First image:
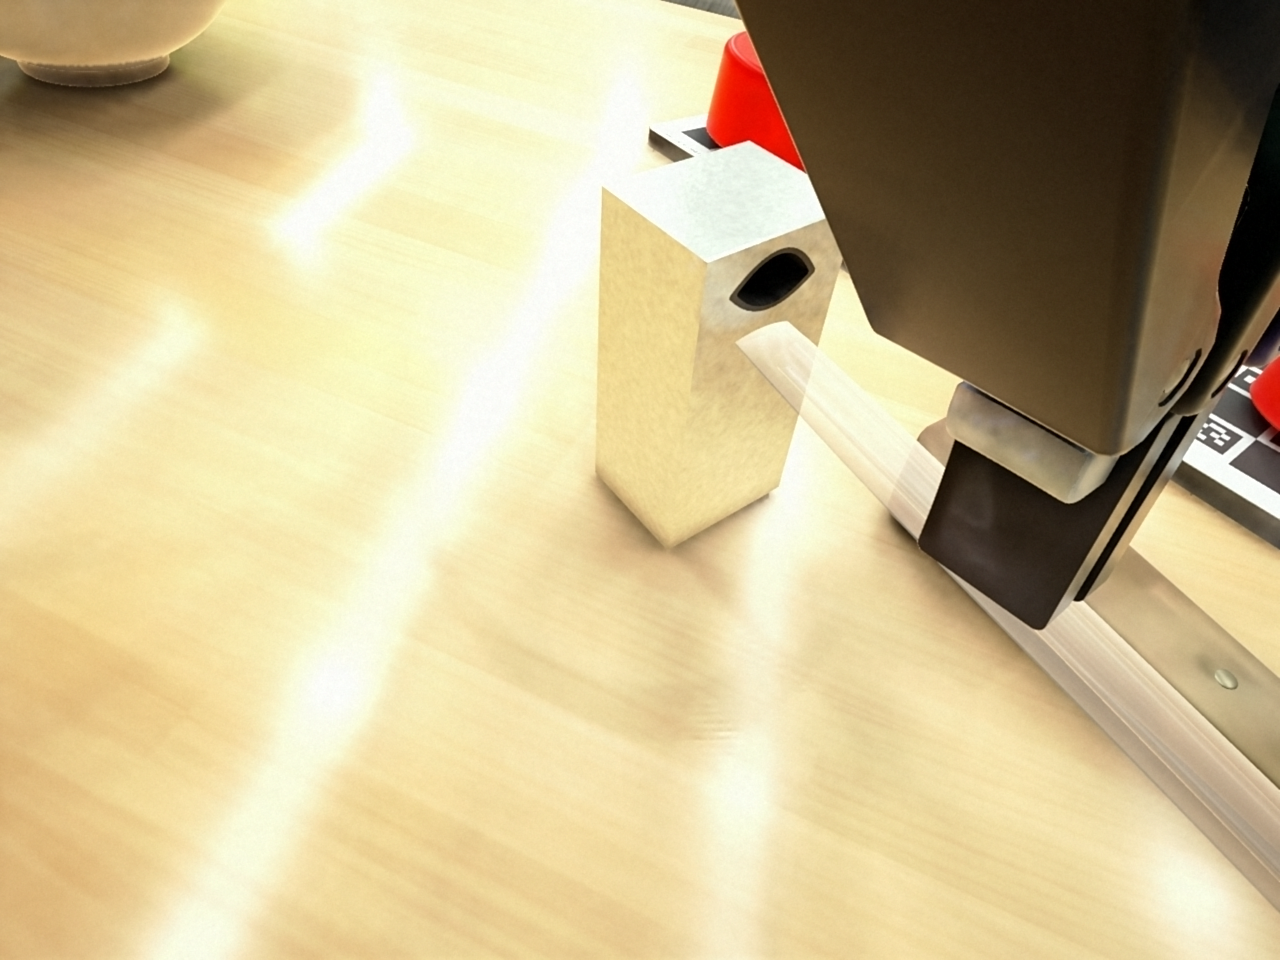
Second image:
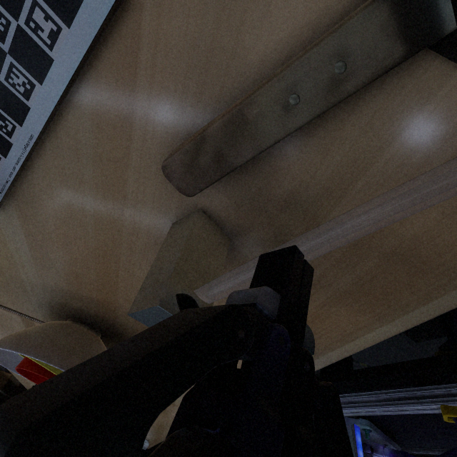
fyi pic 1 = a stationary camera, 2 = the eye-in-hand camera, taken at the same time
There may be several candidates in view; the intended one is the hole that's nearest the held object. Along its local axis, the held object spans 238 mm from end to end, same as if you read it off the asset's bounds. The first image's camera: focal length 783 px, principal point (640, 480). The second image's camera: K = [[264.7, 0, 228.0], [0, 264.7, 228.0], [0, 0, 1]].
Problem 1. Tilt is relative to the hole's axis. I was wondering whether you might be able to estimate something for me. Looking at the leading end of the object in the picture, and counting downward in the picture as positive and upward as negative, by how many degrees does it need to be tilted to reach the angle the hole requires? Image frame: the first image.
+7°

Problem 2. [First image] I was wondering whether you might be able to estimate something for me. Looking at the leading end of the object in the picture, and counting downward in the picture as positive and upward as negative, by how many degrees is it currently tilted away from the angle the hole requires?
-7°

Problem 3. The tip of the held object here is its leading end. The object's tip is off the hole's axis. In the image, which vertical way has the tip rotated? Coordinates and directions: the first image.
Up

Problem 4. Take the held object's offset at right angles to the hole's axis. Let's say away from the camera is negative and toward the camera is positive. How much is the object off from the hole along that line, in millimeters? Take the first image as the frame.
-1.8 mm

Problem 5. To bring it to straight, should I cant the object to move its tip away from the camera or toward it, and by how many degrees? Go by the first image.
Tip away from the camera, 7°

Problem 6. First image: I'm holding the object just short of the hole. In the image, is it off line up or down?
down

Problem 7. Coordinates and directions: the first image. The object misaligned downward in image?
Yes

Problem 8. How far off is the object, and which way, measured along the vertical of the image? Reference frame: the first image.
8.5 mm toward the bottom
